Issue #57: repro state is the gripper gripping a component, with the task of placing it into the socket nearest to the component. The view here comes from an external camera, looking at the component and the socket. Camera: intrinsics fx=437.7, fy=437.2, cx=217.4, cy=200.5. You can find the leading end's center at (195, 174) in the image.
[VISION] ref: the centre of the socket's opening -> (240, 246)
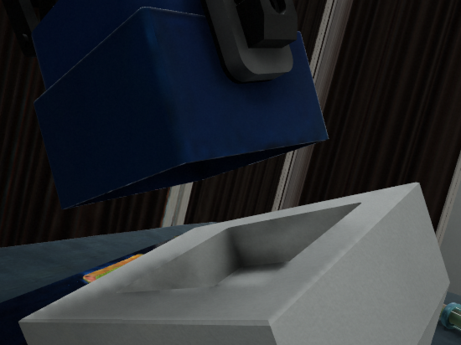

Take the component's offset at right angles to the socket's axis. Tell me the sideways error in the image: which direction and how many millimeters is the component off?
Left, 5.7 mm
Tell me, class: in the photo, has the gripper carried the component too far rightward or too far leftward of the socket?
It has carried it too far leftward.
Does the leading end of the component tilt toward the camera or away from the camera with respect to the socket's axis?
Toward
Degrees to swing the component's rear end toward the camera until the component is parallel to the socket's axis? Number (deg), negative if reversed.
+5.6
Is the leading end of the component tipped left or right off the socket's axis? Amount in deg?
Left, 4.9 deg
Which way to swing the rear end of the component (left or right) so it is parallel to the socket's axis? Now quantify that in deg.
Left, 4.9 deg
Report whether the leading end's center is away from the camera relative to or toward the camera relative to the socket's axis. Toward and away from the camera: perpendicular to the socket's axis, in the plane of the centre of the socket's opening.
Toward
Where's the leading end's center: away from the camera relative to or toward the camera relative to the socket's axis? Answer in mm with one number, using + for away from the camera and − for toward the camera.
-6.5
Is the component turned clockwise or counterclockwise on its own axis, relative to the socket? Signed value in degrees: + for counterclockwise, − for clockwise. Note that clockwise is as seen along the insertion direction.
-2.5
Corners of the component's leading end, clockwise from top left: (59, 210), (183, 162), (331, 138), (201, 180)
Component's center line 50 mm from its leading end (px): (154, 20)
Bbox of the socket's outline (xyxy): [113, 201, 363, 293]
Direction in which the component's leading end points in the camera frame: [0.26, 0.97, 0.00]
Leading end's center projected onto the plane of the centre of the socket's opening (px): (225, 257)
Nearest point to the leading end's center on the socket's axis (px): (211, 167)
